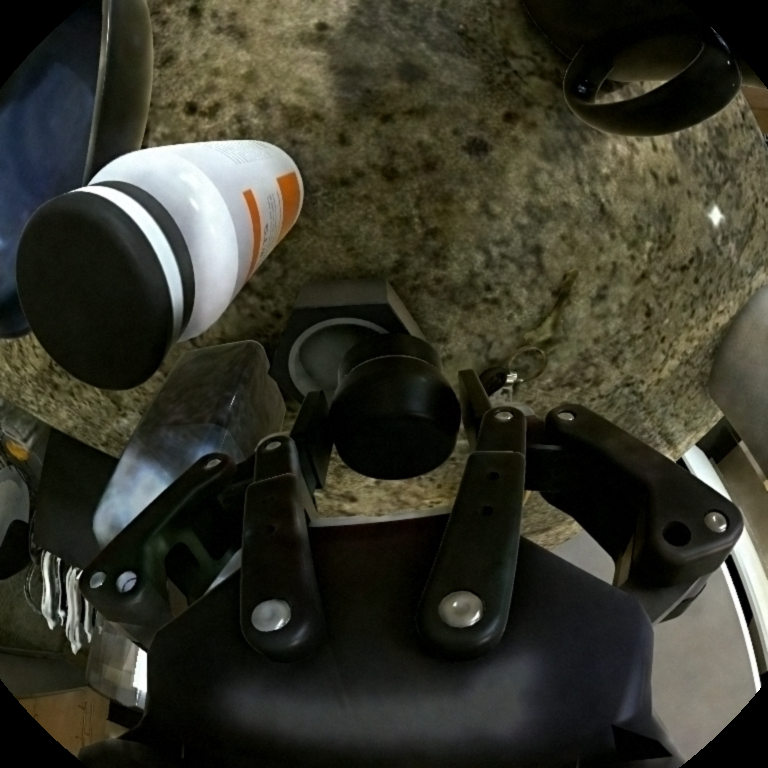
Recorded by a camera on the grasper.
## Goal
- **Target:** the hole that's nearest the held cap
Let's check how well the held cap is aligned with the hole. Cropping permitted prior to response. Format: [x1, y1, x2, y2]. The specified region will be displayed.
[220, 220, 580, 580]
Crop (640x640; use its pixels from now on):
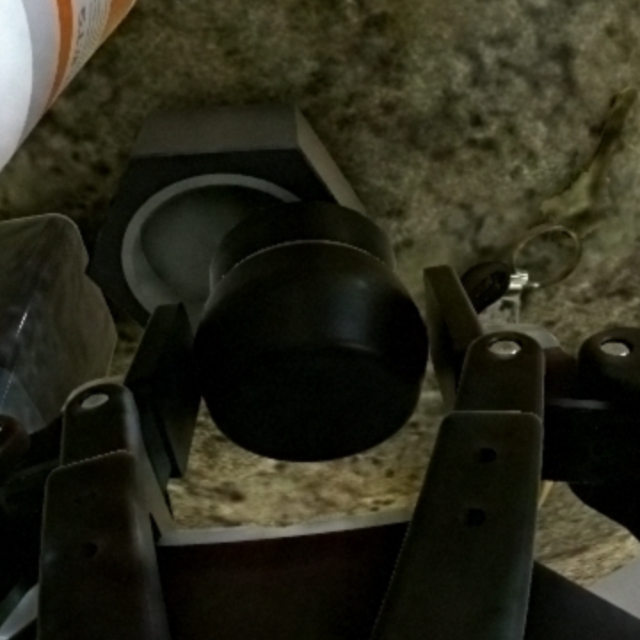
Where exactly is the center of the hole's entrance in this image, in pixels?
[226, 267]
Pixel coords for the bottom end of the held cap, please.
[303, 276]
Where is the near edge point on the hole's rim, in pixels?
[222, 184]
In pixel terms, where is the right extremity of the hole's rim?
[321, 267]
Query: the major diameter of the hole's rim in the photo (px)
190
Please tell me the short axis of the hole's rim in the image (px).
150
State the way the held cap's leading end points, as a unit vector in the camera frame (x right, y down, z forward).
[-0.05, -0.69, 0.72]
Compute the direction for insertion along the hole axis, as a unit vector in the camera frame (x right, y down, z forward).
[-0.03, -0.65, 0.76]
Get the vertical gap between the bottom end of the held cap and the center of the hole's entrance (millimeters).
2.8
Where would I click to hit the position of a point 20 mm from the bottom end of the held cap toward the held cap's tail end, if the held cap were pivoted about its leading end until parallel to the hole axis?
[307, 330]
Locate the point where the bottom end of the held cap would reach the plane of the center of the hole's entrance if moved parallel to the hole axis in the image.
[302, 269]
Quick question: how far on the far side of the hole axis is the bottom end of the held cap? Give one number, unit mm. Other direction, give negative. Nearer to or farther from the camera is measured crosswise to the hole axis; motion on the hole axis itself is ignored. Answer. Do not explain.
0.7
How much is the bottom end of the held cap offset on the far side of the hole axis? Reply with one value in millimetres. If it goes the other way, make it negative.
0.7
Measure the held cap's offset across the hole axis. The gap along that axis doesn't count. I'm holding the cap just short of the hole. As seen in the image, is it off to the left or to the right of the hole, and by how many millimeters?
To the right, 19.8 mm
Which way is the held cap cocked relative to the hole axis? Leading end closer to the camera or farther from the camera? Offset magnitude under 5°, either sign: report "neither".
neither
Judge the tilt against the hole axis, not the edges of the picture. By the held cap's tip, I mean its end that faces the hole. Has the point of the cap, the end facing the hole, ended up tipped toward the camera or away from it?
Toward the camera
